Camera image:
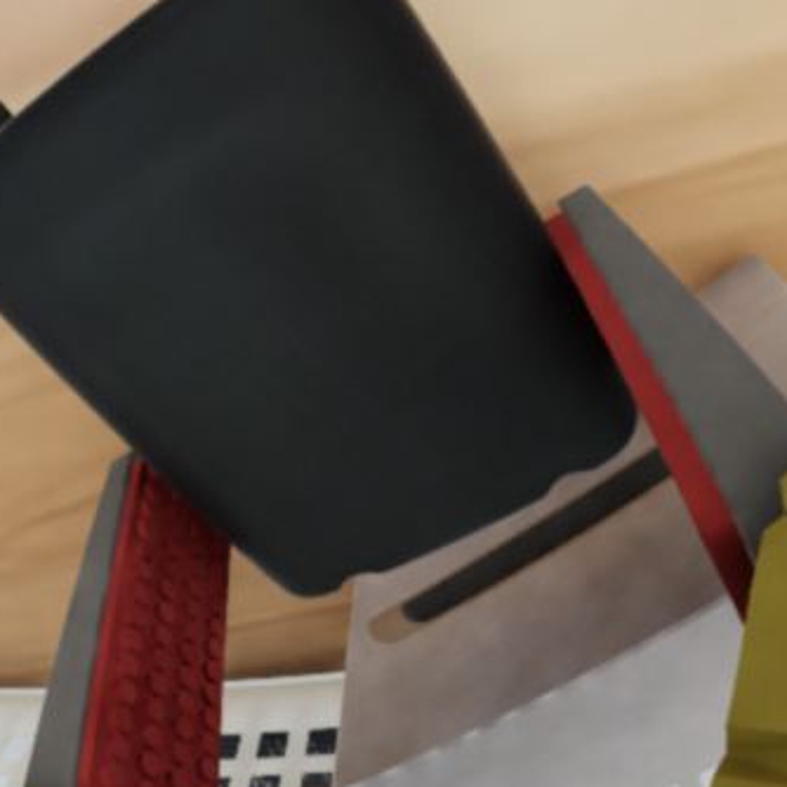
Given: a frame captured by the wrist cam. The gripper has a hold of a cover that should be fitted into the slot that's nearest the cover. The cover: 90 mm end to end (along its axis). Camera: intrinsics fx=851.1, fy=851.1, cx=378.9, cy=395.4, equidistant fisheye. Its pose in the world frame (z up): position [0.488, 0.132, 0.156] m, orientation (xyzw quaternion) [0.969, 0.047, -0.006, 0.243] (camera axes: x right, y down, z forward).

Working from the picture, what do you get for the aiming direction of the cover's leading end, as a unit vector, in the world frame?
[0.60, -0.78, -0.15]
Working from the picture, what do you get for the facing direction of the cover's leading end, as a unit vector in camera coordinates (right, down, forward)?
[0.54, 0.67, 0.51]
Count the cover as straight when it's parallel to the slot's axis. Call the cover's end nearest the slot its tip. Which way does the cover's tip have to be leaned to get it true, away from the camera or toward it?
Toward
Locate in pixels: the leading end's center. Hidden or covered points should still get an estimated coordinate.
[465, 529]
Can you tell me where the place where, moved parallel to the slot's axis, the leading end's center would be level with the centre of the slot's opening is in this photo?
[517, 582]
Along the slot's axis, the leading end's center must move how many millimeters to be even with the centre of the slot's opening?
14.3 mm
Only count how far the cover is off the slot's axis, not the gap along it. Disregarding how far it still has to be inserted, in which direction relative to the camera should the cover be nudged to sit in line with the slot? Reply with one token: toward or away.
away
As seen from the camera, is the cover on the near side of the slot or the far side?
near
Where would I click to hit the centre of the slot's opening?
[557, 528]
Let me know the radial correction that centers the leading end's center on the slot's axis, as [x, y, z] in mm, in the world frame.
[6.3, 6.5, -6.8]
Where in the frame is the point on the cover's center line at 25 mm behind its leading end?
[379, 424]
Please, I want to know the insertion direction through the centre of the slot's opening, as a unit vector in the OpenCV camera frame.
[0.65, 0.68, 0.34]
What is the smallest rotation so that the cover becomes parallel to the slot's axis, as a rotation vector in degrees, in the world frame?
[-6, -6, 8]
